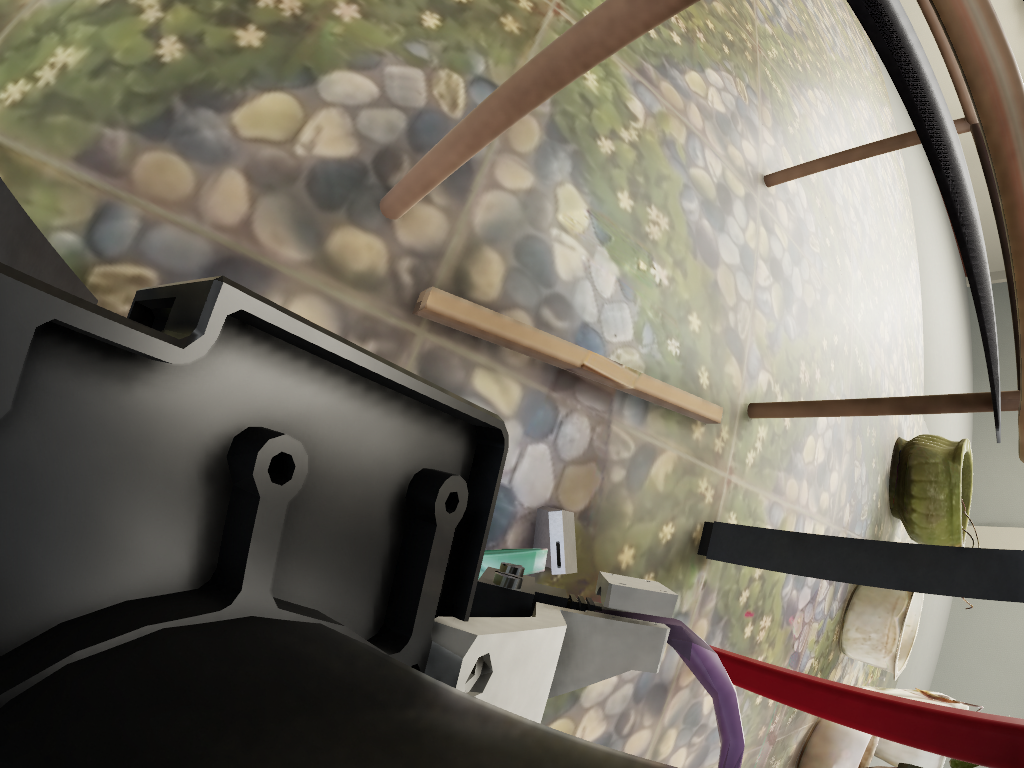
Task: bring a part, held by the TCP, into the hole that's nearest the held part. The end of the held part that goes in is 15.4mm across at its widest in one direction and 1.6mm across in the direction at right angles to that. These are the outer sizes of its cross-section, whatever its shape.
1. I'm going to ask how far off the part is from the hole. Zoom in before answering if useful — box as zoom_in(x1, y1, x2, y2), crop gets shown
zoom_in(490, 510, 590, 610)
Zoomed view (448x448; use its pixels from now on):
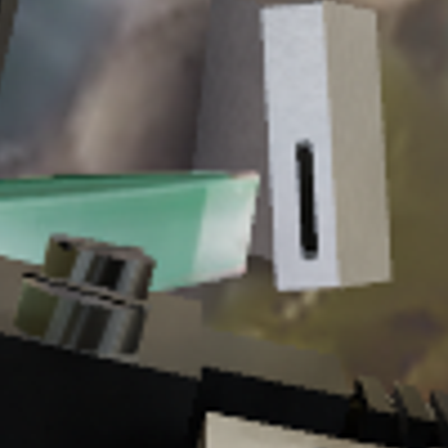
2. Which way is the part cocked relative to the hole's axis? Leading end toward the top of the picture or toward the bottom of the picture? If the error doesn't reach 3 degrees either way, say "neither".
neither
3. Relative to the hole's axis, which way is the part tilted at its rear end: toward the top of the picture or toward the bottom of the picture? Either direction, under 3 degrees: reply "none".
none
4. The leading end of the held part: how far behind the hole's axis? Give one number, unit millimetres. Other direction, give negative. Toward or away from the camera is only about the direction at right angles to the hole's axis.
-0.7
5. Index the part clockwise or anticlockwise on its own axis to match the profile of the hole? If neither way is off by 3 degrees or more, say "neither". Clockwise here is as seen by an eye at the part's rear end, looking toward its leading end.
anticlockwise
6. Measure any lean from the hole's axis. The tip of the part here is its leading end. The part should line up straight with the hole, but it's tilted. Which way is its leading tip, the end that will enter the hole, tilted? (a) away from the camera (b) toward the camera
b
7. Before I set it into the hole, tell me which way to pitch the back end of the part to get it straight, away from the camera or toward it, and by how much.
Toward the camera by 4°
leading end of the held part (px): (247, 223)
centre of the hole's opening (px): (307, 200)
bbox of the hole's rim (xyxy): [297, 149, 316, 252]
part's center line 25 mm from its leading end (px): (172, 230)
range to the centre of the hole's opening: 36.1 cm
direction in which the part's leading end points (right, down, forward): [0.45, 0.27, 0.85]
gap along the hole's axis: 30.1 mm
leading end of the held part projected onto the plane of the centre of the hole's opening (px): (311, 219)
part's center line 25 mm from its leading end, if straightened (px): (184, 226)
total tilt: 4 degrees
